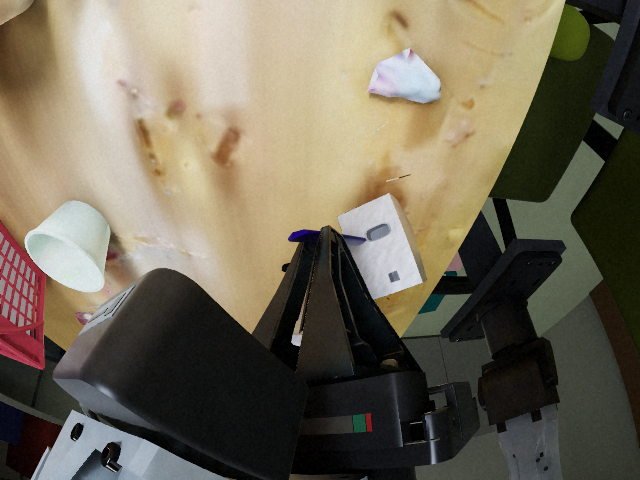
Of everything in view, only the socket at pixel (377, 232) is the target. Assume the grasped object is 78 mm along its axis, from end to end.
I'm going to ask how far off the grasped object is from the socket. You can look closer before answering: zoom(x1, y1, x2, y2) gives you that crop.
zoom(320, 200, 420, 300)
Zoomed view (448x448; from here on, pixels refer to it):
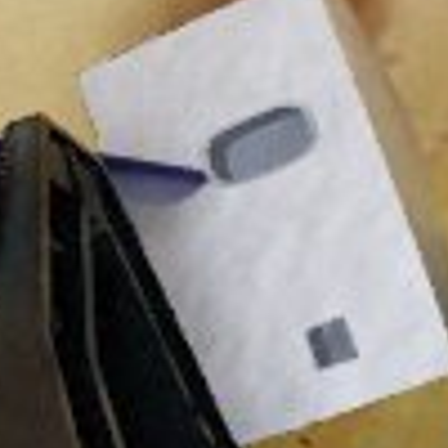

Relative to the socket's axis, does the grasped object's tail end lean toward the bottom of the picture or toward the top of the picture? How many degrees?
2° down

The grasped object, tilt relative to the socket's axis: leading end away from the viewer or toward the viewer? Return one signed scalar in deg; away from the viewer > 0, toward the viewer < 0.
-3

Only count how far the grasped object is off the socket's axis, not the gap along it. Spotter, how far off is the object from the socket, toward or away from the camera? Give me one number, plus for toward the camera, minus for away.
-7.9 mm

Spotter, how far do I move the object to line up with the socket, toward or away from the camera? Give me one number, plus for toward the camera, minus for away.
+7.9 mm
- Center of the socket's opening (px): [259, 144]
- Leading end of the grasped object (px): [183, 189]
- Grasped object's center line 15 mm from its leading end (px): [143, 184]
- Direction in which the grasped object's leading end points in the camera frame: [0.49, 0.05, 0.87]
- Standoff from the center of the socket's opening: 6.1 mm
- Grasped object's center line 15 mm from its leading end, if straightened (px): [149, 183]
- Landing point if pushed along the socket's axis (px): [196, 191]
